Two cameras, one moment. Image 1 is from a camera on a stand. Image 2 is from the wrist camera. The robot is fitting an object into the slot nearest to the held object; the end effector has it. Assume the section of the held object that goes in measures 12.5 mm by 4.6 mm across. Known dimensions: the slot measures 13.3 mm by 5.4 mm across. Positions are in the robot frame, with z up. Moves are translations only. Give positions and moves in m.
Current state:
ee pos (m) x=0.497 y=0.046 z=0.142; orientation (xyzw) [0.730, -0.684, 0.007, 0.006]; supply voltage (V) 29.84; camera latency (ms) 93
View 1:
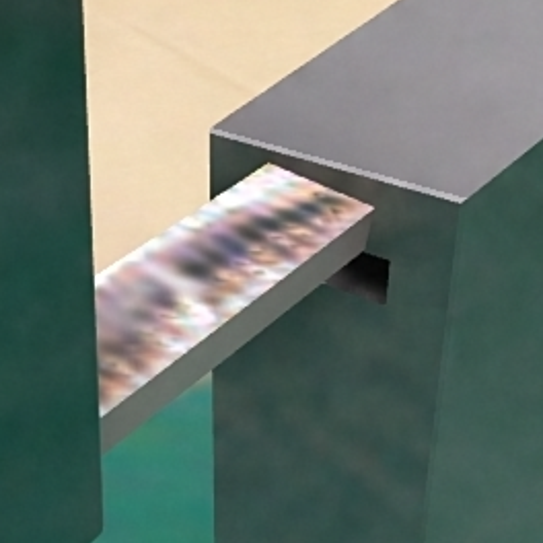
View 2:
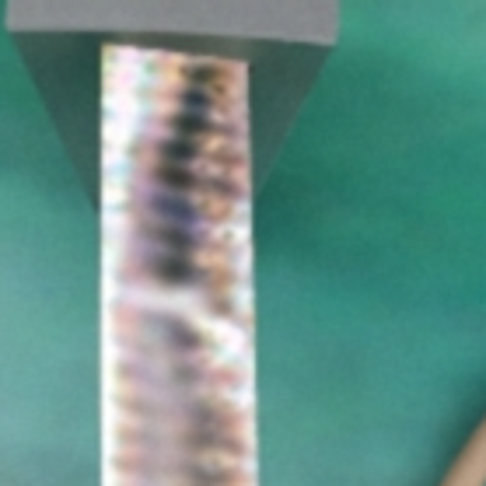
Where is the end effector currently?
x=0.497 y=0.046 z=0.142
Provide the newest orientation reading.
[0.730, -0.684, 0.007, 0.006]
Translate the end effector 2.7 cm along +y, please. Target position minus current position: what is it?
x=0.000 y=0.027 z=0.000
